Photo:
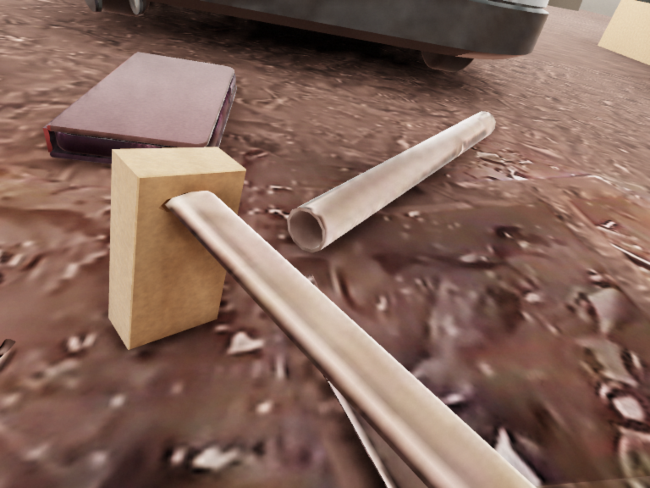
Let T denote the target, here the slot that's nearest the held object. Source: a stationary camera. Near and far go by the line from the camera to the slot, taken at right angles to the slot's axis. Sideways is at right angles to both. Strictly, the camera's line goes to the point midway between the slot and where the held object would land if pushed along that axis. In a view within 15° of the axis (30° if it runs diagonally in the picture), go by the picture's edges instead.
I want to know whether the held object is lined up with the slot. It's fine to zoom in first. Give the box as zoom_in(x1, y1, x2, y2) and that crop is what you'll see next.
zoom_in(110, 160, 290, 340)
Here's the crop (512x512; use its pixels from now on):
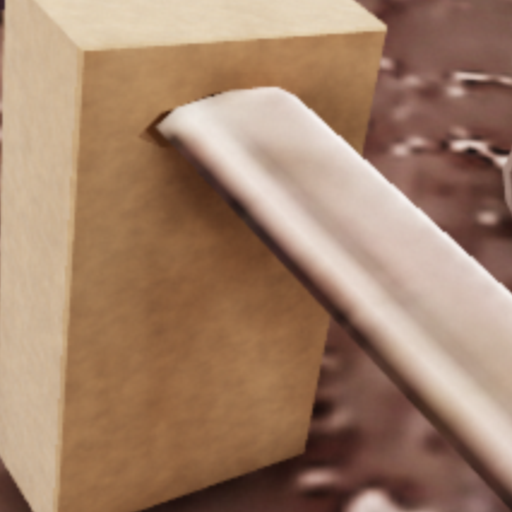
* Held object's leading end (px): (227, 110)
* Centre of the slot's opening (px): (215, 117)
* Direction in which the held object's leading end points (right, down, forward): [-0.65, -0.53, 0.54]
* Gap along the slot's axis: 0.8 mm
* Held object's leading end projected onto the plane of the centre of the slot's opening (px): (223, 106)
